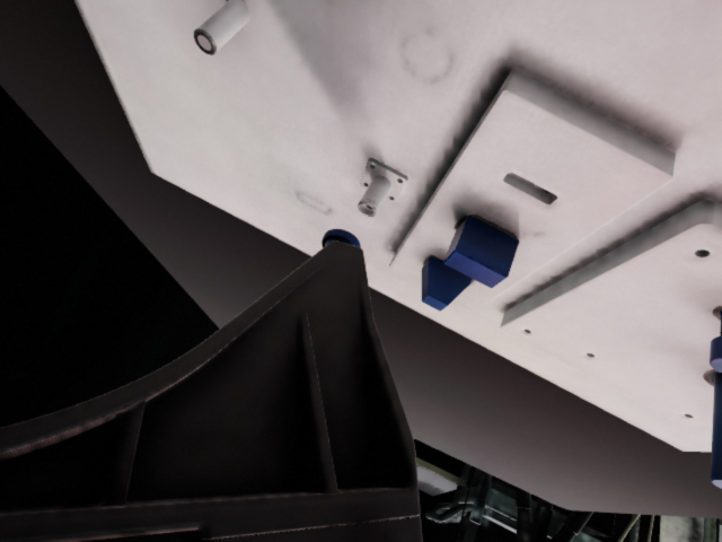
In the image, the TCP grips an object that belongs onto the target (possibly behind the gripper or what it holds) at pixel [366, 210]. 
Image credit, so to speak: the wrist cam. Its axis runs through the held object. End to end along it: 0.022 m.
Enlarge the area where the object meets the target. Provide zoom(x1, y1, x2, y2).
zoom(290, 170, 410, 290)
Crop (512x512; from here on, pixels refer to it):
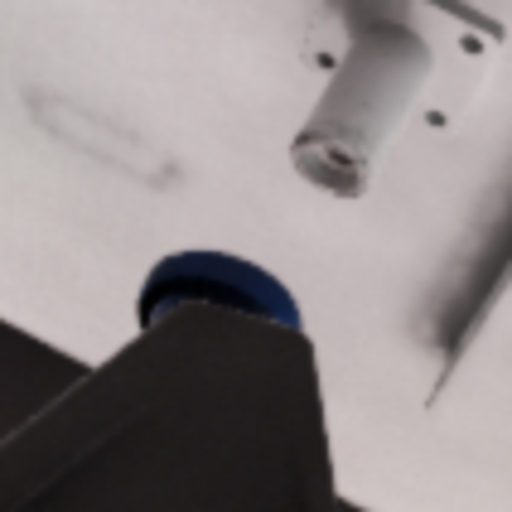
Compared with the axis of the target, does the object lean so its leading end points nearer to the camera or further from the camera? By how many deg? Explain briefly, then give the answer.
If it were straight, the object would be seen about 61° from end-on
It's seen about 52° from end-on
Its rear end leans 61 - 52 = 9° nearer to the camera, so its leading end points further from the camera
=> Further, 9 deg
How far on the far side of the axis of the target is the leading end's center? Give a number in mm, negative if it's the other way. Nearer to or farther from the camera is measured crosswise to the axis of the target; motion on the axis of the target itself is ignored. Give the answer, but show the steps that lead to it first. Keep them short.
Leading end at (224, 304), target at (329, 169)
Gap along the axis ≈ 18.4 mm
Pushed straight on, it lands at (313, 151)
Its miss has a component of 7.1 px nearer to the camera
Scale that way ≈ 6.2 px/mm
Offset = 7.1 / 6.2 = 1.1 mm
=> -1.1
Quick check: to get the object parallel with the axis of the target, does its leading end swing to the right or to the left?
Right
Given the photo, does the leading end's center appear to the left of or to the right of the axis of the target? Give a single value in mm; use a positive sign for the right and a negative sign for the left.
-2.1
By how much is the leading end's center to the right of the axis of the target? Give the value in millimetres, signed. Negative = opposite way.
-2.1
